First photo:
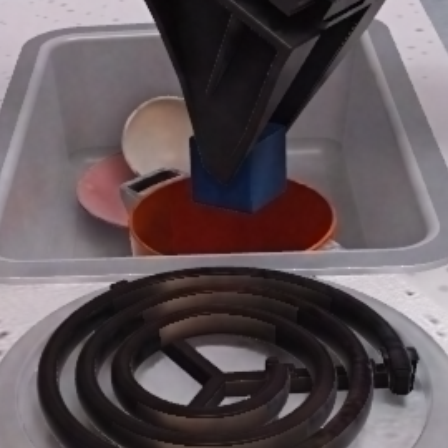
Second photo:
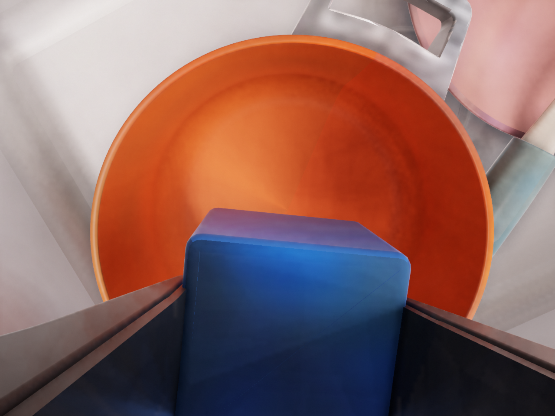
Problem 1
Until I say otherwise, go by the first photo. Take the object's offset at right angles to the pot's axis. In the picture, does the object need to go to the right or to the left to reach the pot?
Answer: It needs to go to the left.

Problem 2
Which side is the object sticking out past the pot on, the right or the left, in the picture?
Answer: right

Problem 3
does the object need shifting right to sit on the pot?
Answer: no

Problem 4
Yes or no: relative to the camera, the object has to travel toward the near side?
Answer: No

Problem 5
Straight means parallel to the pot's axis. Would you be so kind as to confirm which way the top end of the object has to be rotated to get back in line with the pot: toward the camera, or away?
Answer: Toward
